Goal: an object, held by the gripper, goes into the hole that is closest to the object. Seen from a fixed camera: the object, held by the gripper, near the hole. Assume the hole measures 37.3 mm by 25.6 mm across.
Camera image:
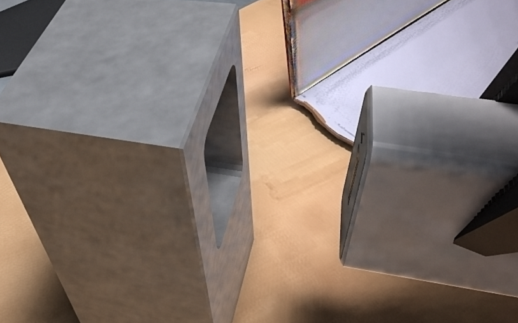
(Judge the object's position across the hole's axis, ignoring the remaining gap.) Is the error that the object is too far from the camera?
Yes
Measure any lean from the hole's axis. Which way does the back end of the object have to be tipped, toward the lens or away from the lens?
Toward the lens
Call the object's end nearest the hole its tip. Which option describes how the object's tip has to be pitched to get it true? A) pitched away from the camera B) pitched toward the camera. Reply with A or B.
A
